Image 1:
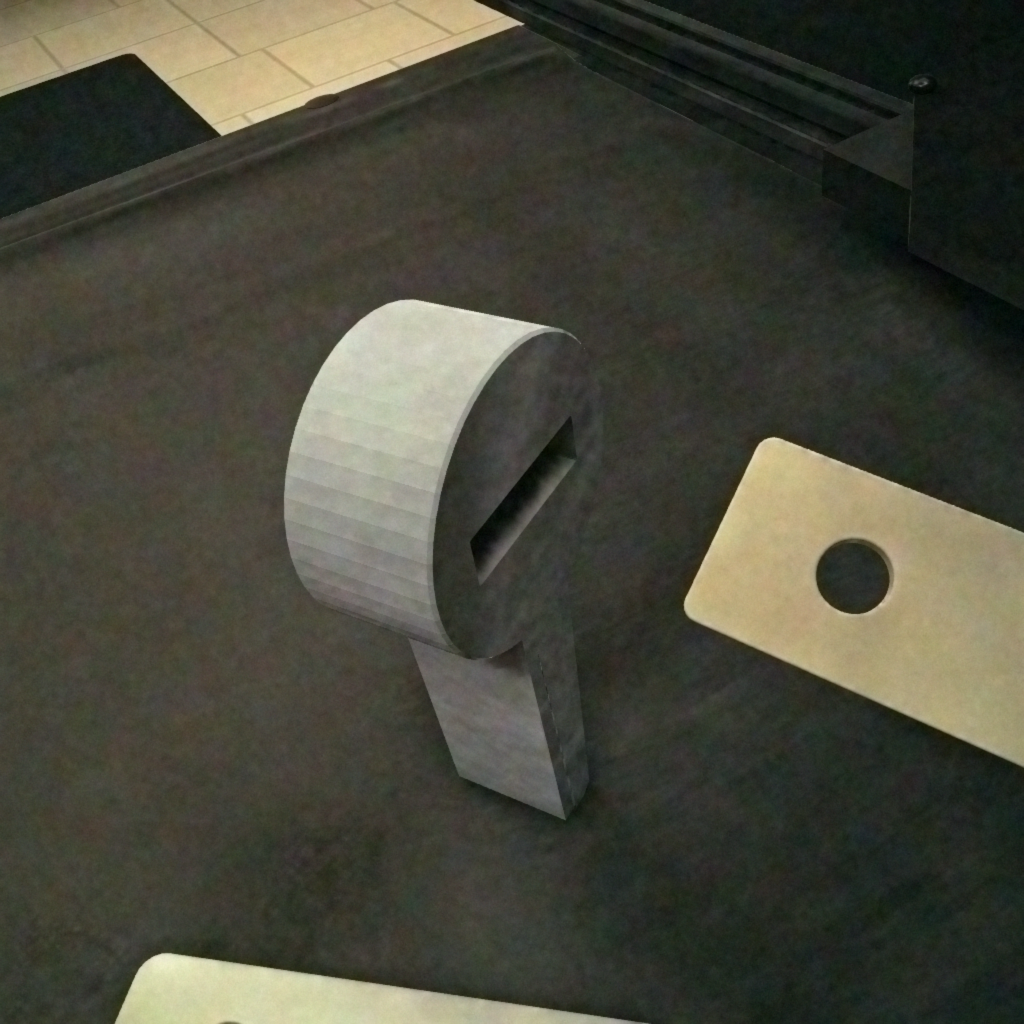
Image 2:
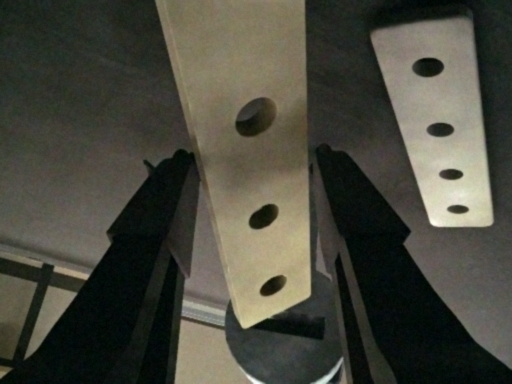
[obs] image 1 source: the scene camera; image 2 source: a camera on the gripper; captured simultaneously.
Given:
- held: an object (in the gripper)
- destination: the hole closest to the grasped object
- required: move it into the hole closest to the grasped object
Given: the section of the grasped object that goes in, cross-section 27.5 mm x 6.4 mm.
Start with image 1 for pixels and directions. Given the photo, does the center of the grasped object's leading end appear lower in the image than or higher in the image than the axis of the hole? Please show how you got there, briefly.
Leading end at (719, 525), hole at (527, 497)
Gap along the axis ≈ 29.0 mm
Pushed straight in, it lands at (537, 476)
Its miss has a component of 22.9 px up in the image
Scale that way ≈ 6.72 px/mm
Offset = 22.9 / 6.72 = 3.4 mm
So: Higher
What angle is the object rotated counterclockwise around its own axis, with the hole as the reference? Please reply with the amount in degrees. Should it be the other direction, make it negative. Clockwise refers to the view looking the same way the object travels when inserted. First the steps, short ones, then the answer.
Across its leading end, its midline runs from (680, 613) to (758, 437)
Matched to the hole, that would run from (684, 592) to (751, 465)
So it's rolled about 39° counterclockwise
So: 39
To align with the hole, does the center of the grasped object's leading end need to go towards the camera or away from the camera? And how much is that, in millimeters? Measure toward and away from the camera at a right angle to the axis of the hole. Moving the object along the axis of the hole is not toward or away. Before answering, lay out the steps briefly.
Image 1: leading end at (719, 525), hole at (527, 497)
Image 2: leading end at (274, 306), hole at (287, 322)
Let g be the gap along the axis, d the offset away from image 1's camera, and s the offset downward in image 1
s ≈ -3.4 mm
In image 1 it looks 26.6 mm out along the axis: 0.9 g + 0.44 d = 26.6
In image 2 it looks 6.2 mm out along the axis: 0.22 g + 0.88 d + 0.42 s = 6.2
Solving: g = 28.8 mm, d = 1.5 mm
So: 1.5 mm towards
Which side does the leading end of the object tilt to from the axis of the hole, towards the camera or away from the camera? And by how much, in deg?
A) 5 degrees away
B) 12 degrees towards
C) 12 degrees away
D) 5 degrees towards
B
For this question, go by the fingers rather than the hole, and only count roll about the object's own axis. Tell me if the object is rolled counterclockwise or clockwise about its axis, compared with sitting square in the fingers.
Counterclockwise
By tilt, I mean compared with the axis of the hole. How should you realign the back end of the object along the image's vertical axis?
Tilt it up
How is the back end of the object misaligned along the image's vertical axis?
Tilted down
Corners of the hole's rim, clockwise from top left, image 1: (571, 414), (577, 459), (480, 587), (469, 541)
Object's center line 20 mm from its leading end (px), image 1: (858, 584)
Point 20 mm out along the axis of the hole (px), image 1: (650, 532)
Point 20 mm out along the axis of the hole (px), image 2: (285, 310)
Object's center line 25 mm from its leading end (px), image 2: (269, 267)
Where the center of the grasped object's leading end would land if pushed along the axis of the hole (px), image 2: (278, 324)
